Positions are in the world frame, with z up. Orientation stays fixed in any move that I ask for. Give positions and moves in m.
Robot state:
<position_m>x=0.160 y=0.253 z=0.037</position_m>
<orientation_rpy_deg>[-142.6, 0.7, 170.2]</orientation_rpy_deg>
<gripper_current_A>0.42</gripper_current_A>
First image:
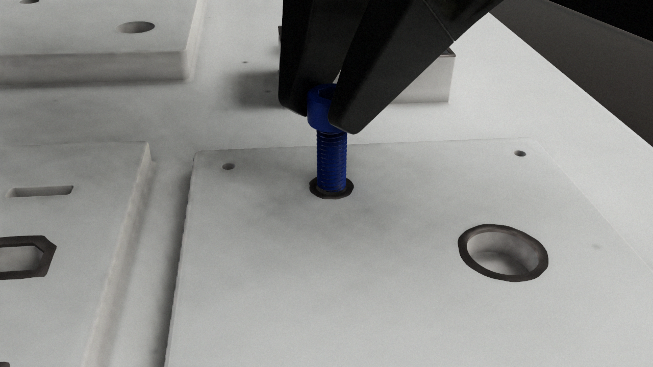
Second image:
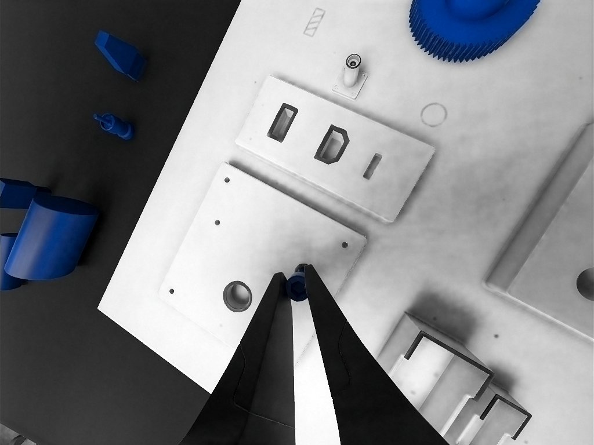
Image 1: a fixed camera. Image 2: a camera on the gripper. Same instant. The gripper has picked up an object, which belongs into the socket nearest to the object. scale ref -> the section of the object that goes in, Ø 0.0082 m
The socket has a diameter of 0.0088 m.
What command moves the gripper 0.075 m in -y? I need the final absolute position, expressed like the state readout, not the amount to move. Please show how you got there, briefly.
Now at x=0.160 y=0.253 z=0.037
Move by x=0.000 y=-0.075 z=0.000
x: 0.160 + 0.000 = 0.160
y: 0.253 - 0.075 = 0.178
z: 0.037 + 0.000 = 0.037
Answer: x=0.160 y=0.178 z=0.037
